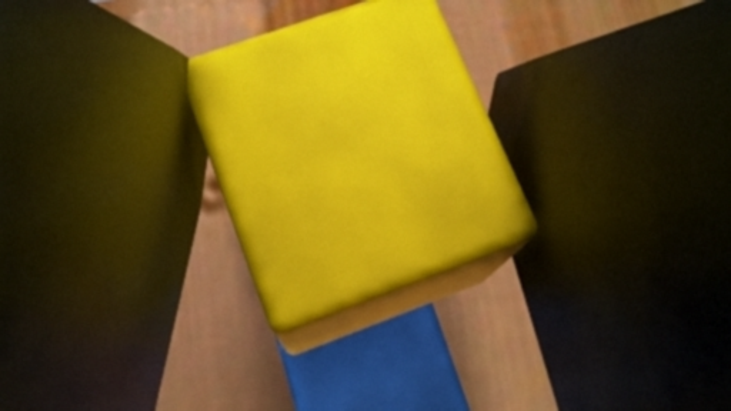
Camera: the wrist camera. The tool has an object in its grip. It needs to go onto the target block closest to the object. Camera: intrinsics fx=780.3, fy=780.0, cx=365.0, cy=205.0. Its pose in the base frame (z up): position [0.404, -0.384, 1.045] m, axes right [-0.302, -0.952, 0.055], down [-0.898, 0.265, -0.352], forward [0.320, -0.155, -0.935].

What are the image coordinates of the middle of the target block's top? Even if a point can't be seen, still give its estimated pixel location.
(342, 275)
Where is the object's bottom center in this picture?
(349, 215)
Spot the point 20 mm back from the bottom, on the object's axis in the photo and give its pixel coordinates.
(352, 174)
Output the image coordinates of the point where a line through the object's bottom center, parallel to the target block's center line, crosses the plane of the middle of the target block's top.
(342, 274)
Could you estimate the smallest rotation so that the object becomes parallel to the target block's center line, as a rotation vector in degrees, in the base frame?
[2, 5, 0]
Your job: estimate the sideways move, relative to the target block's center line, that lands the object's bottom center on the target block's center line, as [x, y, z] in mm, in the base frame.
[-0.2, 0.2, 0.0]
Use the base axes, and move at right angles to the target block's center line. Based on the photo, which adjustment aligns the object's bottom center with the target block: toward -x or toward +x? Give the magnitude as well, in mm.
0 mm
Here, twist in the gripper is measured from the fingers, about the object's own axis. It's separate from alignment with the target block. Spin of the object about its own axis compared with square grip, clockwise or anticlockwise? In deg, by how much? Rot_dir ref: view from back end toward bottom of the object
21° anticlockwise
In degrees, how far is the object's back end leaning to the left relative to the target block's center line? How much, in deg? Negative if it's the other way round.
0
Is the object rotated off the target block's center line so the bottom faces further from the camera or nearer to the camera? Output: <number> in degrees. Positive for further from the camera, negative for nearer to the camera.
5
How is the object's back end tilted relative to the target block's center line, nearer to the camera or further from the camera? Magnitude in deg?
5° nearer
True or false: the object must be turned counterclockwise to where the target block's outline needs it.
False
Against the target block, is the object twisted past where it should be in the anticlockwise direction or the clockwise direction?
anticlockwise
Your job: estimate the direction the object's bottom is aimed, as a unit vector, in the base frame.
[0.09, -0.04, -1.00]
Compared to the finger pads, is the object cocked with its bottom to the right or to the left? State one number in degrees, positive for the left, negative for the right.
-1
